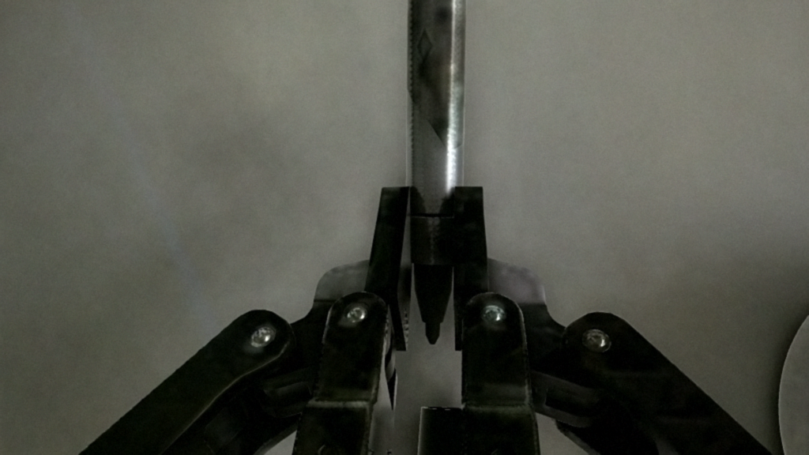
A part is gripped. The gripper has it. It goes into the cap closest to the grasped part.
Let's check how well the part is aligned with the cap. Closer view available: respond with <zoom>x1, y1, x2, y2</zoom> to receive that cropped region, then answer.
<zoom>310, 210, 530, 430</zoom>
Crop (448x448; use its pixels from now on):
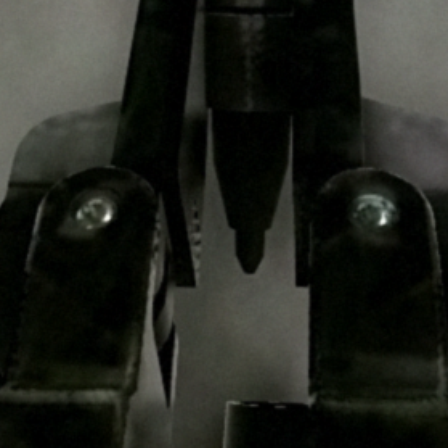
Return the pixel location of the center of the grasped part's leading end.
(249,274)
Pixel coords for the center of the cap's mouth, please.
(286,405)
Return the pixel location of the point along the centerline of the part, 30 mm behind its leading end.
(252,55)
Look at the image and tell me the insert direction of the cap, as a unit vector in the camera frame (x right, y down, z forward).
[-0.04, 0.96, -0.28]
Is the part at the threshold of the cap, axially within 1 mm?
no
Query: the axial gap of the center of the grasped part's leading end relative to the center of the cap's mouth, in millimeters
16.6 mm
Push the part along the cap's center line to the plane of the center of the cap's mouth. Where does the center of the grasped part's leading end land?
(246,403)
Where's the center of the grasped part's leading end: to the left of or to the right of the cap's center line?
left
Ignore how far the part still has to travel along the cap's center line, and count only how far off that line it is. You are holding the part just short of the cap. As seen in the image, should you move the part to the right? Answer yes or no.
Yes
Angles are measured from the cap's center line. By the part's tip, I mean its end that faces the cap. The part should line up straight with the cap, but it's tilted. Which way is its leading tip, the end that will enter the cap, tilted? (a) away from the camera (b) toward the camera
a
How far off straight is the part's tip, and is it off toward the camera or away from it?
23°, away from the camera
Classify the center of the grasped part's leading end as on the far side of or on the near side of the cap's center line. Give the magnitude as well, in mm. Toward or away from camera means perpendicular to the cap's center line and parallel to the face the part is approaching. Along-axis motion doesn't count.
Unclear from this view: probably between 5.0 mm to the near side and 16.0 mm to the far side. A closer look or another angle would help.
